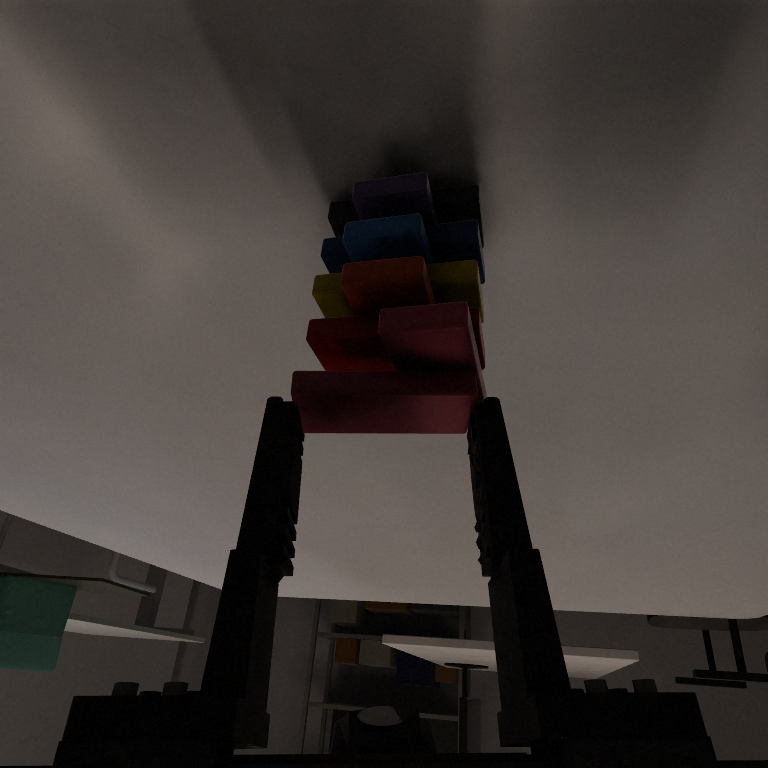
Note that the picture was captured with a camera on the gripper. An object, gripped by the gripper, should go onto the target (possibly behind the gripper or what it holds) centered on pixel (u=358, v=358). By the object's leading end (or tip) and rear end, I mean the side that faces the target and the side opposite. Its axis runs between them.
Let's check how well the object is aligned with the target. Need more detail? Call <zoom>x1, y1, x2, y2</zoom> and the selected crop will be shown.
<zoom>240, 200, 540, 500</zoom>
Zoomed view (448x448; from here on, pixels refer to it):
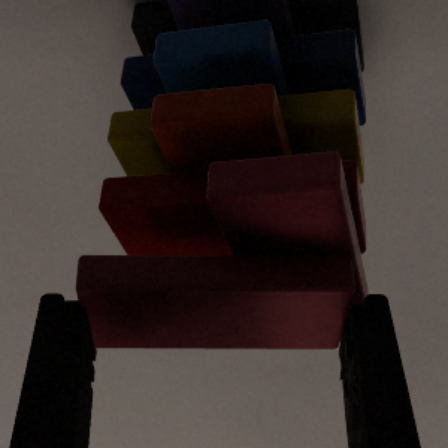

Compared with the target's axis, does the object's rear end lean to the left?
No

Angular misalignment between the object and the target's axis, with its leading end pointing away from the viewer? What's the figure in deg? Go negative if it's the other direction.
5

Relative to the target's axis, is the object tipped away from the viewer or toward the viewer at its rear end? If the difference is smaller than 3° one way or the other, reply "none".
Toward

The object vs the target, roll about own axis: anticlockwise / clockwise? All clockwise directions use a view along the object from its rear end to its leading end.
Clockwise

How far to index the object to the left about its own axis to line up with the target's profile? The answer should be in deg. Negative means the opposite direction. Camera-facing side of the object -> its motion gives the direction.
14

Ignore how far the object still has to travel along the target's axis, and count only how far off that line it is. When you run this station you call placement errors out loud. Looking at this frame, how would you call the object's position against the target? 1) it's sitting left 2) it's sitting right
2

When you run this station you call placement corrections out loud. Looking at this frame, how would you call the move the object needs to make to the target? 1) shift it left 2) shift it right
1

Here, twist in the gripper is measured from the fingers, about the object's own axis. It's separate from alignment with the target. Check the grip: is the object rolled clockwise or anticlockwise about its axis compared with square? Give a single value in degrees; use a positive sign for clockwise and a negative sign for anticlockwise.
0

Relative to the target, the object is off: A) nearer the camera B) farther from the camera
A

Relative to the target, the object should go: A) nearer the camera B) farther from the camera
B

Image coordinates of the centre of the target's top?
(176, 236)

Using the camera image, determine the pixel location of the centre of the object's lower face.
(214, 286)

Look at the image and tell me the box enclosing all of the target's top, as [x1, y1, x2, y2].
[94, 200, 253, 267]

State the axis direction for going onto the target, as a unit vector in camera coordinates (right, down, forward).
[0.08, -0.88, 0.47]

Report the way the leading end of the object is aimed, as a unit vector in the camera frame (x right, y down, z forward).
[-0.01, -0.84, 0.55]

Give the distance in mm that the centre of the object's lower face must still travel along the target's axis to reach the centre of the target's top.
9.7 mm

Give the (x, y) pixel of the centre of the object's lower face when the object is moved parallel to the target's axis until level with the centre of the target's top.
(218, 236)

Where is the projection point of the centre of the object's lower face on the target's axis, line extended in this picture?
(171, 286)
